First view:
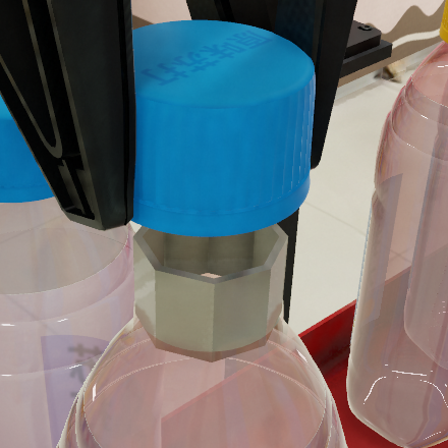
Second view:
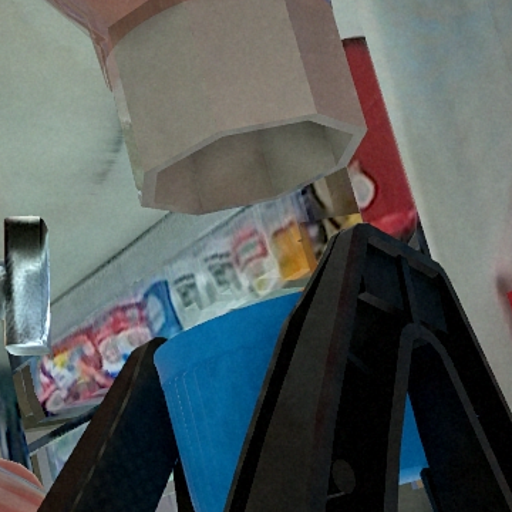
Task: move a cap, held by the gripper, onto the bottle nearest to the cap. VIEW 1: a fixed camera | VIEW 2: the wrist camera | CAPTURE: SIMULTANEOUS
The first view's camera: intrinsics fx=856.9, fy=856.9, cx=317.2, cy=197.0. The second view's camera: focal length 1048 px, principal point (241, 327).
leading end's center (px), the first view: (205, 177)
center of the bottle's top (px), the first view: (211, 236)
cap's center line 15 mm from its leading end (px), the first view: (207, 85)
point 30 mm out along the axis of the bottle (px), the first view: (216, 70)
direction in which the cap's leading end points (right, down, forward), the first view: [-0.09, 0.85, 0.52]
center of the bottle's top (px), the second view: (251, 169)
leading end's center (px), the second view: (291, 325)
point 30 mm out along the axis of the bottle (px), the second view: (325, 441)
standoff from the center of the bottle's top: 16 mm
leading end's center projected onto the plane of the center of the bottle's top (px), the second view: (255, 191)
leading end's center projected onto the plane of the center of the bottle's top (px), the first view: (203, 263)
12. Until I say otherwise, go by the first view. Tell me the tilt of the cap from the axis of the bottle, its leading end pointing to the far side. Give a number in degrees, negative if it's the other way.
0
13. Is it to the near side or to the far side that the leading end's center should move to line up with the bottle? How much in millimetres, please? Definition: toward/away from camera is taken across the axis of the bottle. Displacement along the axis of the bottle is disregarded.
far side, 8 mm
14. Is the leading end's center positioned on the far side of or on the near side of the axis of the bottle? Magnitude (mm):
near side, 8 mm
